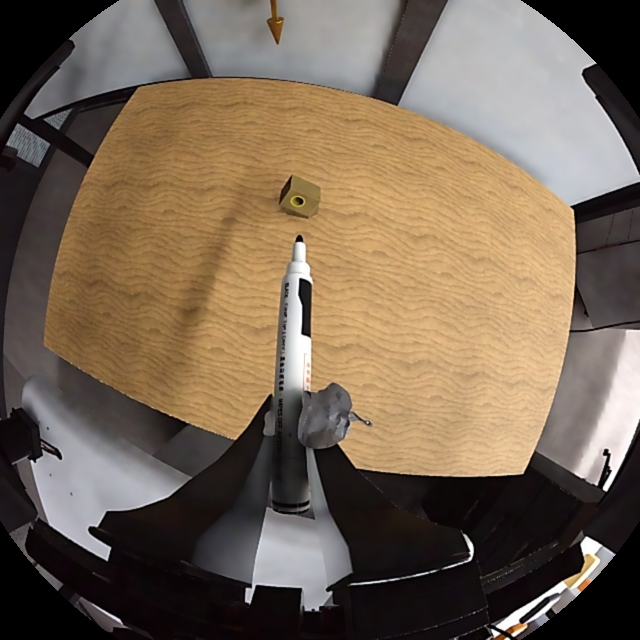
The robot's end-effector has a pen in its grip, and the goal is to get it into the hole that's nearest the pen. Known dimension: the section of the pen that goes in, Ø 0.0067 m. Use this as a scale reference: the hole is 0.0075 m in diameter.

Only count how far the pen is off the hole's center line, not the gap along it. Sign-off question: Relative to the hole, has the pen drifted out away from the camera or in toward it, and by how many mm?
In toward the camera, 3.7 mm
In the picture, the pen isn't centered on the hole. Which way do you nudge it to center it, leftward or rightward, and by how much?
Leftward, 2.6 mm
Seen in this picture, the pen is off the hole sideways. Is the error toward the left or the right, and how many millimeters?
Toward the right, 2.6 mm
